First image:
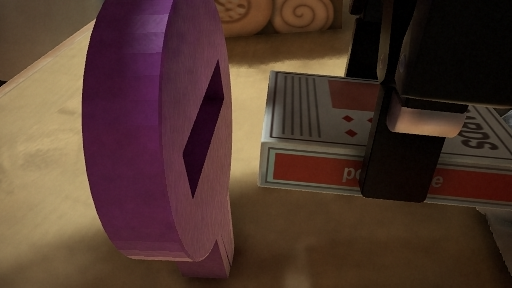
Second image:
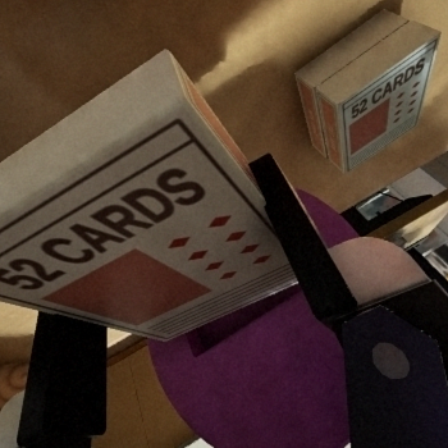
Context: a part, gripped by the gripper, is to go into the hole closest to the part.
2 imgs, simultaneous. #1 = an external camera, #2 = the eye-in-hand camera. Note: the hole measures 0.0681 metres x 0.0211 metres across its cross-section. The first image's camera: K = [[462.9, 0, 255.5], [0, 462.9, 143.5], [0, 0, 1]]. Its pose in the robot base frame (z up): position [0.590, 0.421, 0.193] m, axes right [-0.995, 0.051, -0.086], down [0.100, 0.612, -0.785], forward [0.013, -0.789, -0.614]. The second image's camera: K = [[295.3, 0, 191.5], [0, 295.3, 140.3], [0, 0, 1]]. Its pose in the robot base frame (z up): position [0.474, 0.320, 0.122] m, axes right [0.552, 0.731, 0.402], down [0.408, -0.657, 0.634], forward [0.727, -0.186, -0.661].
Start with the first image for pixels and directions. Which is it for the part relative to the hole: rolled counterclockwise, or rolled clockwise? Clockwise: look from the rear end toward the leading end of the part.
clockwise
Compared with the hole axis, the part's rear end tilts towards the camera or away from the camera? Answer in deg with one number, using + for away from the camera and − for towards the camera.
6
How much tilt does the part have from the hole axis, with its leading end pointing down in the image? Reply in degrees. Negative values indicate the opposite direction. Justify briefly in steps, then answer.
Leading end at [264, 120]
50 mm back along its center line: [393, 132]
If it were straight, that would be at [396, 119]
The difference has a component of 12.8 px down in the image
At about 2.62 px/mm, that's 12.8 / 2.62 = 4.9 mm
Its rear end leans asin(4.9 / 50) = 6° that way, so its leading end points up in the image
Answer: -6
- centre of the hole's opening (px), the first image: [207, 121]
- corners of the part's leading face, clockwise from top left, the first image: [270, 69], [267, 106], [257, 187], [260, 140]
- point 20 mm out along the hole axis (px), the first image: [256, 120]
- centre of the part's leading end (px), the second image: [230, 285]
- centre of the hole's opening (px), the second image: [247, 292]
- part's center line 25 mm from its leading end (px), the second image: [199, 265]
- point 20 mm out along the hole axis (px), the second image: [232, 286]
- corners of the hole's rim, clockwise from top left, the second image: [176, 308], [296, 230], [328, 273], [194, 358]
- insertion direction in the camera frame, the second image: [0.43, 0.51, 0.75]
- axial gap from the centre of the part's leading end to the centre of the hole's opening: 23.1 mm
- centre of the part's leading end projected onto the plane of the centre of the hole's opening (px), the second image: [247, 292]
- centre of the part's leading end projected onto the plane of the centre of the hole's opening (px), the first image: [206, 121]
